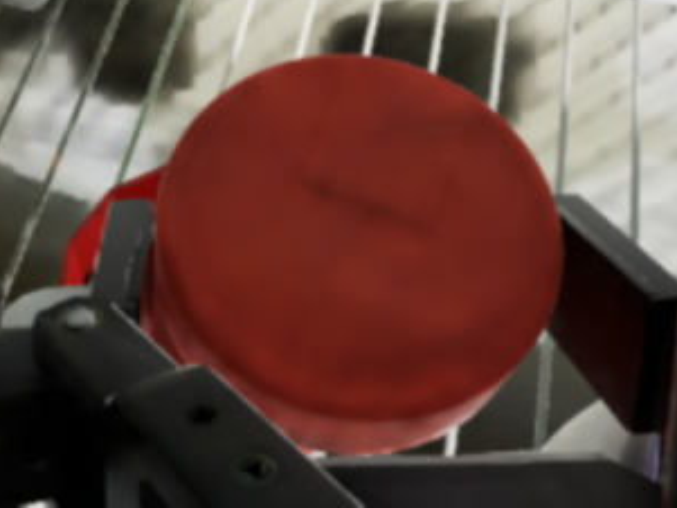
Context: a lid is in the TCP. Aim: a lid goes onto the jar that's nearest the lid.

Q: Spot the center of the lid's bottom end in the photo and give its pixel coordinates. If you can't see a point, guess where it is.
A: x=338, y=266
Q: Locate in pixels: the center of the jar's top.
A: x=200, y=286
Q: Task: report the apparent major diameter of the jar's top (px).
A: 290
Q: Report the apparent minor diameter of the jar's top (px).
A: 276
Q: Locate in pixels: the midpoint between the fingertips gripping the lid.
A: x=333, y=228
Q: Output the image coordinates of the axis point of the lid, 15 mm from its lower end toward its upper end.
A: x=349, y=231
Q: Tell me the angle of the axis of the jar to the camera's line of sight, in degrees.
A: 21
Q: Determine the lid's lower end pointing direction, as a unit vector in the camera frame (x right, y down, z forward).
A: [0.03, 0.55, 0.83]
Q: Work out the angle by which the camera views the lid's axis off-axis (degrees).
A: 23
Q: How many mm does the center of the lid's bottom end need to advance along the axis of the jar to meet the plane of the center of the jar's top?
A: 20 mm
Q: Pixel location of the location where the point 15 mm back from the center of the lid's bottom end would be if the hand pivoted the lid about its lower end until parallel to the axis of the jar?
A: x=348, y=231
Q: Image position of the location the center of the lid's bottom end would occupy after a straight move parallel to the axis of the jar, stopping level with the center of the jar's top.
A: x=327, y=306
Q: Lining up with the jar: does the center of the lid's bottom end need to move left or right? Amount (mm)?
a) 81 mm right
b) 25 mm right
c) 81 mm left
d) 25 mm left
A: d
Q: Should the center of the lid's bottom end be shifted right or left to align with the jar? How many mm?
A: 25 mm left
